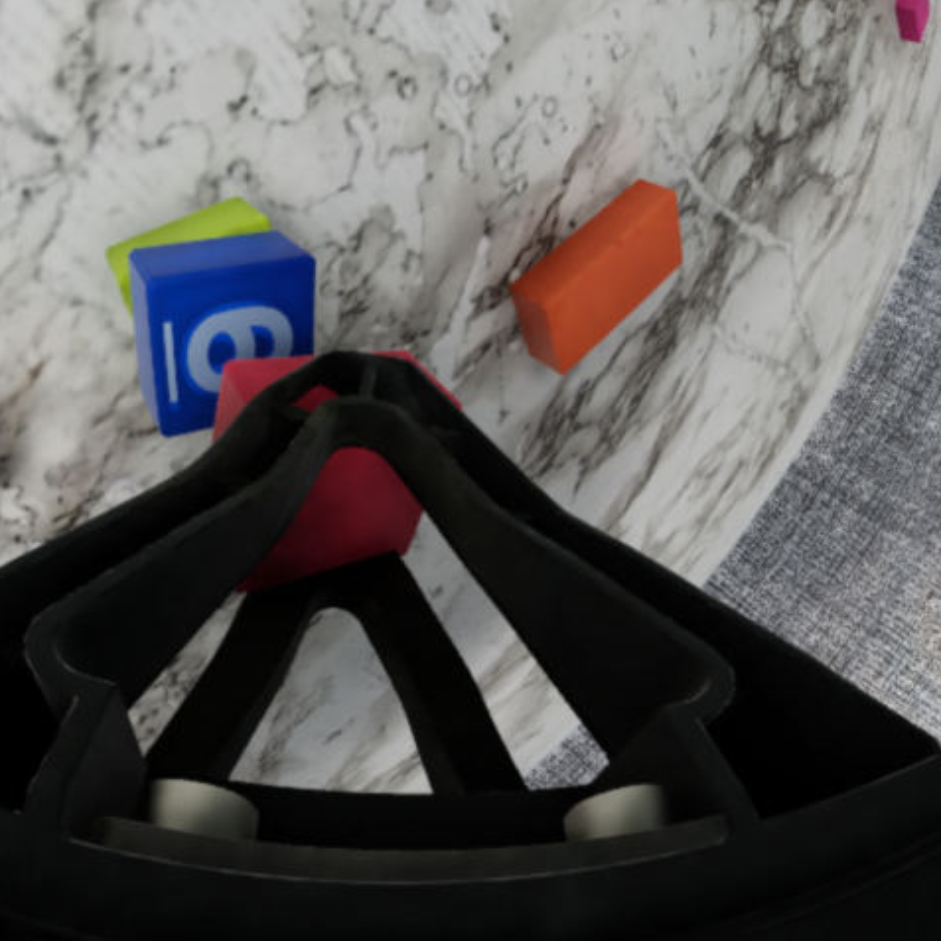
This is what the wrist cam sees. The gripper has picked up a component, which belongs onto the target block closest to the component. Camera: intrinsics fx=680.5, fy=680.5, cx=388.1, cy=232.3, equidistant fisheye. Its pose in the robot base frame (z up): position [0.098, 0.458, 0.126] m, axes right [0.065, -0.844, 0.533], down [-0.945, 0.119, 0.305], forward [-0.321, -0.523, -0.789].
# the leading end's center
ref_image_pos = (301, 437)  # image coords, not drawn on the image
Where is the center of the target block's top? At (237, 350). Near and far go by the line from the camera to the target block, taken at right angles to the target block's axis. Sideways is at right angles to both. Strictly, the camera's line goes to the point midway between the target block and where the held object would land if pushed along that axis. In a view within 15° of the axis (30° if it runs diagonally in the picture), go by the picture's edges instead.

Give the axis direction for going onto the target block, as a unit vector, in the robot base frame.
[0.00, 0.00, -1.00]
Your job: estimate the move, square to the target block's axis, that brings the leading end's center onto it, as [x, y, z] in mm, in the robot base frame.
[5.3, 2.2, 0.0]
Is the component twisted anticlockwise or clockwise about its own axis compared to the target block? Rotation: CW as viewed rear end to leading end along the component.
clockwise
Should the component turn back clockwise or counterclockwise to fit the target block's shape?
counterclockwise
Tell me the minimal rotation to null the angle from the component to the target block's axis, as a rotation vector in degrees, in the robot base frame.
[2, 5, 0]
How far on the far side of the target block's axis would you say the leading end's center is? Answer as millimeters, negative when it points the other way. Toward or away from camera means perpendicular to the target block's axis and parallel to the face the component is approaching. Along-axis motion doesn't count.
5.7
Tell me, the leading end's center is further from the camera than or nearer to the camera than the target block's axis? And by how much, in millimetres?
further, 5.7 mm
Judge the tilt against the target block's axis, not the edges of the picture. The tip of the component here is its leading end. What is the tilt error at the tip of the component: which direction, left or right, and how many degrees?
Right, 4.1°
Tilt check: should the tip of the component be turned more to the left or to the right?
left
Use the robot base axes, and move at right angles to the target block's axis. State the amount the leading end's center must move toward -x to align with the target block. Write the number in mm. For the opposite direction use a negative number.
-5.3
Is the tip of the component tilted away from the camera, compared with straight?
No
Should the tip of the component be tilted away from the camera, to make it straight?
Yes
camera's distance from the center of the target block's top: 11.6 cm
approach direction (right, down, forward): [-0.53, -0.31, 0.79]
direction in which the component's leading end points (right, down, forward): [-0.50, -0.39, 0.77]
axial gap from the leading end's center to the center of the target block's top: 20.2 mm
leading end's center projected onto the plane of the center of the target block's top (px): (250, 374)
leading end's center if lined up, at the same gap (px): (288, 412)
